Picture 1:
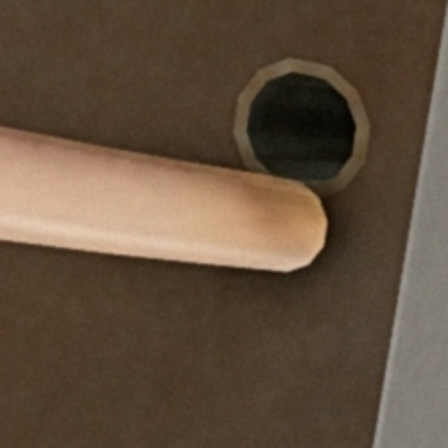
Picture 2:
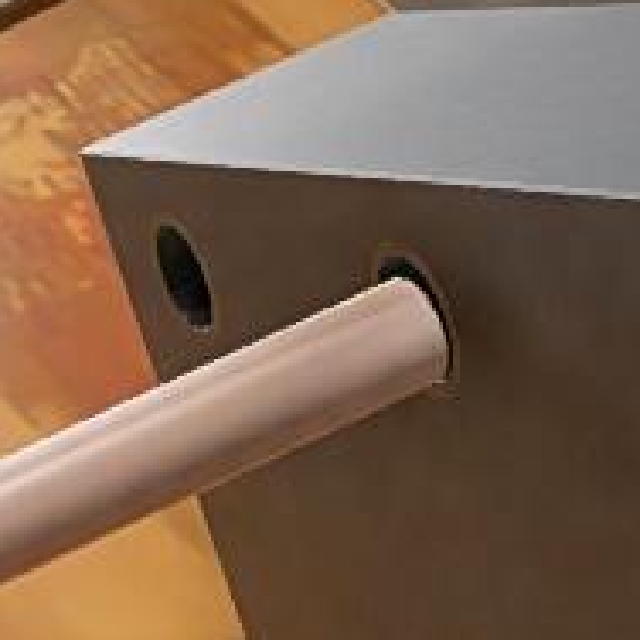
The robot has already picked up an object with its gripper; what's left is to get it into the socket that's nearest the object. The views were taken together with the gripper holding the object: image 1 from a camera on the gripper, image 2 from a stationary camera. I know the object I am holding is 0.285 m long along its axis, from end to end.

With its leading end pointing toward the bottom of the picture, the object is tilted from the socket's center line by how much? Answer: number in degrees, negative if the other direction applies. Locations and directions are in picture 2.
1
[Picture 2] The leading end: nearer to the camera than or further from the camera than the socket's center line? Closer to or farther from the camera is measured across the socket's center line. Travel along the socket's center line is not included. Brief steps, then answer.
Picture 2: leading end at (423, 327), socket at (415, 319)
Picture 1: leading end at (285, 224), socket at (300, 128)
Let g be the gap along the axis, d the offset away from picture 2's camera, and s the offset downward in picture 2
s ≈ 0.9 mm
In picture 2 it looks -0.3 mm out along the axis: 0.91 g + 0.42 d = -0.3
In picture 1 it looks 9.1 mm across the axis (down is positive): -0.99 d + 0.17 s = 9.1
Solving: g = 3.8 mm, d = -9.0 mm
Final answer: Nearer
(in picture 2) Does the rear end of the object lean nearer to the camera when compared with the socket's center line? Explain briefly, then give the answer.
If it were straight, the object would be seen about 65° from end-on
It's seen about 68° from end-on
Its rear end leans 68 - 65 = 3° further from the camera, so its leading end points nearer to the camera
Final answer: No
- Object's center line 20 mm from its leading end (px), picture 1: (193, 212)
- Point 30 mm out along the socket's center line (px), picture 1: (157, 117)
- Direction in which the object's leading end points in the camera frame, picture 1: [0.50, 0.22, 0.84]
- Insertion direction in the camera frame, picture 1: [0.51, 0.16, 0.84]
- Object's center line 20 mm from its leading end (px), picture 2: (205, 422)
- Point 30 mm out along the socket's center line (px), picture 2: (108, 463)
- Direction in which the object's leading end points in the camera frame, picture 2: [0.91, -0.40, 0.15]
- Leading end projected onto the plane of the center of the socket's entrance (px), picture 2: (463, 308)
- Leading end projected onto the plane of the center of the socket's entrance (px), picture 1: (302, 224)
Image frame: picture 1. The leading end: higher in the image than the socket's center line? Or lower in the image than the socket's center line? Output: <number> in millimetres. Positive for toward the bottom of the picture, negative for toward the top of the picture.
9.2
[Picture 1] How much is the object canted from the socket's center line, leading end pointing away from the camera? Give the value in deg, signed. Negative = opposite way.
1
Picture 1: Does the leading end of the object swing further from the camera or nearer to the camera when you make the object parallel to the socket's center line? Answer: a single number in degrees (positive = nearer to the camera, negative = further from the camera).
1
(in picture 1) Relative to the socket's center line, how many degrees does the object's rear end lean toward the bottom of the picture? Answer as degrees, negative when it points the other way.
-3
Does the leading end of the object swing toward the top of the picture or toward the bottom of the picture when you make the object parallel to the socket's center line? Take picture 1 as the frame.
Up
